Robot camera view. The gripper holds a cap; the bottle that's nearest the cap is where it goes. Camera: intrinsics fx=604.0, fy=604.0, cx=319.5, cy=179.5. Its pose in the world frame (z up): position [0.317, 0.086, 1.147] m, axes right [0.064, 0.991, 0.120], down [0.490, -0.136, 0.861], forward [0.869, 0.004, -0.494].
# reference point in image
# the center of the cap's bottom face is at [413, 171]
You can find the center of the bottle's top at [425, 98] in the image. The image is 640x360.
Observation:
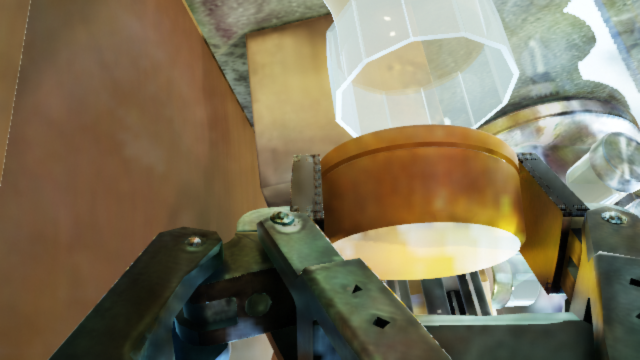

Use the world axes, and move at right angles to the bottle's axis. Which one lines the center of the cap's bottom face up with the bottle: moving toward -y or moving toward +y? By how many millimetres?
4 mm +y
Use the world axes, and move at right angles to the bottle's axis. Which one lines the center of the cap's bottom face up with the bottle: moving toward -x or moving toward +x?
-x
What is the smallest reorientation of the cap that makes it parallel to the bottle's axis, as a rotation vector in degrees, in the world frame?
[-7, -5, 0]
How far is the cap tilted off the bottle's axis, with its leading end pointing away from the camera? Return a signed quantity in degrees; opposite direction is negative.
-3
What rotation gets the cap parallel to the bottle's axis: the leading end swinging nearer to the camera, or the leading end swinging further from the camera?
further
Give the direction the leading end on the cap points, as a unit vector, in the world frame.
[-0.08, 0.11, -0.99]
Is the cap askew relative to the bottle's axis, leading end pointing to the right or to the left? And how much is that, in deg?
7 deg right
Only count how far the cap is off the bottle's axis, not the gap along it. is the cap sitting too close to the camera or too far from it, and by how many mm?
too far from the camera, 14 mm
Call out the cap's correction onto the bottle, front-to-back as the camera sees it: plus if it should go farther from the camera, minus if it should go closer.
-14 mm
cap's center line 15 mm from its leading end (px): [417, 223]
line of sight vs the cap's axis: 65 deg
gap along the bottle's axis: 12 mm
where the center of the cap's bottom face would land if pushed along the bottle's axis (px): [404, 133]
